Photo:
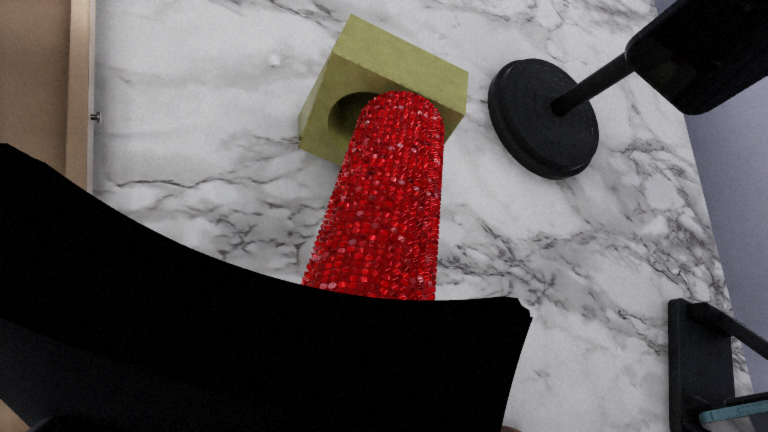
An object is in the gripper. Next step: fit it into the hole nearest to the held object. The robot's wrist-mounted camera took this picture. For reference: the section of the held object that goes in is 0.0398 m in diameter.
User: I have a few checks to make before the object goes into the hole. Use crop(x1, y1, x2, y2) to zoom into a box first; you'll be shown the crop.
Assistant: crop(180, 0, 570, 390)
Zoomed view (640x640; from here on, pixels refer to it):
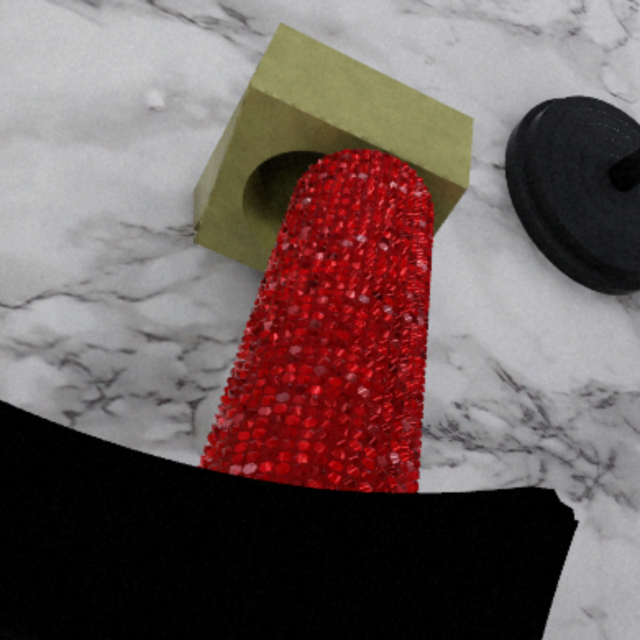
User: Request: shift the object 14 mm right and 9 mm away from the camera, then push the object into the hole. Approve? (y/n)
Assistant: No. That move goes the wrong way. Swing the object's rear end 5° away from the camera, pivoting on its leading end. Shift the object 14 mm left and 9 mm away from the camera. Then push it straight in.
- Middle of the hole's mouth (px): (311, 213)
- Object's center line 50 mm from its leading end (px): (340, 325)
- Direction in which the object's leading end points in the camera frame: [0.13, -0.67, 0.73]
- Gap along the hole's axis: 4 mm
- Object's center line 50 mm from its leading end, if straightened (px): (333, 337)
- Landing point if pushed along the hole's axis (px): (364, 201)
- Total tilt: 5°
